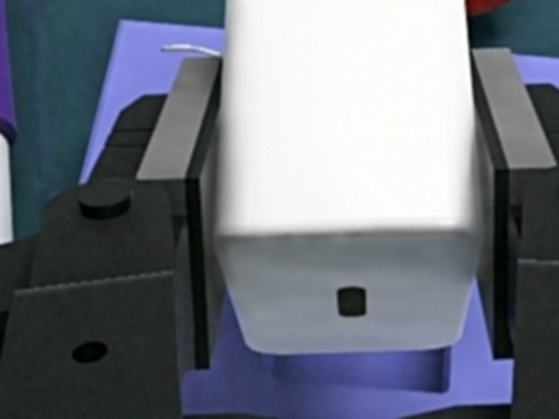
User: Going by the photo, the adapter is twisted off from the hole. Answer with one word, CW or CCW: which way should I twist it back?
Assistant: CW
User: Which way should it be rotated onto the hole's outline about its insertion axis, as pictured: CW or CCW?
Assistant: CW
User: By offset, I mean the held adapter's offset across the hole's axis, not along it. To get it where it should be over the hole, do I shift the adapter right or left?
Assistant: right
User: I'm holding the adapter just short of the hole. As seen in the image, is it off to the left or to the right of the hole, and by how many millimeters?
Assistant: To the left, 3 mm
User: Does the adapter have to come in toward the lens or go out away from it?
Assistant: out
